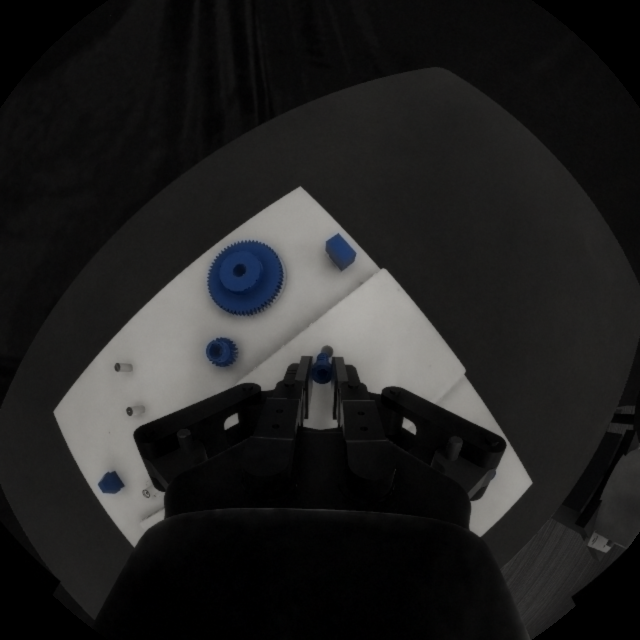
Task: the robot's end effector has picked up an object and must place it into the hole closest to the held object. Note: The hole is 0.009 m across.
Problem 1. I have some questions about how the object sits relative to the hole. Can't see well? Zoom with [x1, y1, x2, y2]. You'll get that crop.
[280, 300, 380, 400]
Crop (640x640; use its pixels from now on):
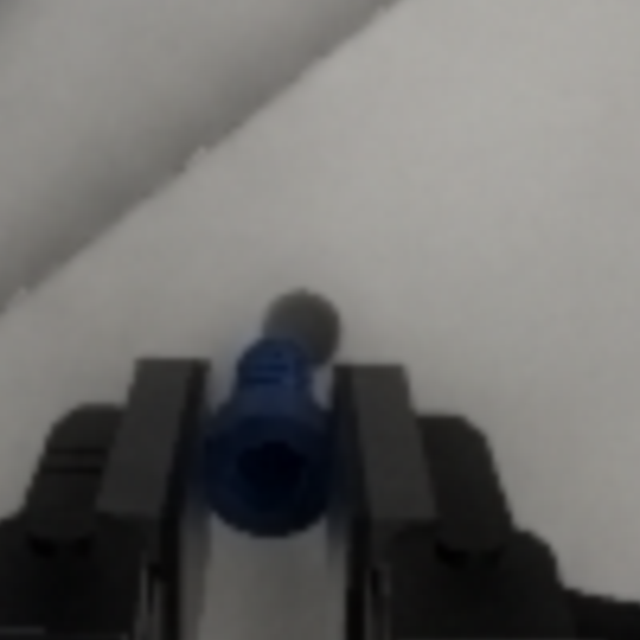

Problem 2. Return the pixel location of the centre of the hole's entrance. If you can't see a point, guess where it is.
(300, 331)

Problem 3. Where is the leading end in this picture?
(273, 372)

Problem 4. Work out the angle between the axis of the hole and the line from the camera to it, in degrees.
4

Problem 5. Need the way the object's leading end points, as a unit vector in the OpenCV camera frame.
[0.03, -0.21, 0.98]

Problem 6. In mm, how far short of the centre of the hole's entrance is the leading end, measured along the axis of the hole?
Hard to tell from nearly end-on: about 0 to 12 mm. A look from the side would help.

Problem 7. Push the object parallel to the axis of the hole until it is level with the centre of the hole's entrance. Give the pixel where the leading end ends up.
(272, 373)

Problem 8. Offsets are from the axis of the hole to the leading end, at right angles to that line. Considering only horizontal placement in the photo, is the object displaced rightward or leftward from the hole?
It's displaced leftward.

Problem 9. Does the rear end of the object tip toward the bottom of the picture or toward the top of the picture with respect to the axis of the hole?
Down

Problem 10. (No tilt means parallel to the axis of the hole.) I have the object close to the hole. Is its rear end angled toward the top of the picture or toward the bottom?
Bottom

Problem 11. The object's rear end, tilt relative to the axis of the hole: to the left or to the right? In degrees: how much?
2 degrees left

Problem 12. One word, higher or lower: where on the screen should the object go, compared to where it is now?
higher
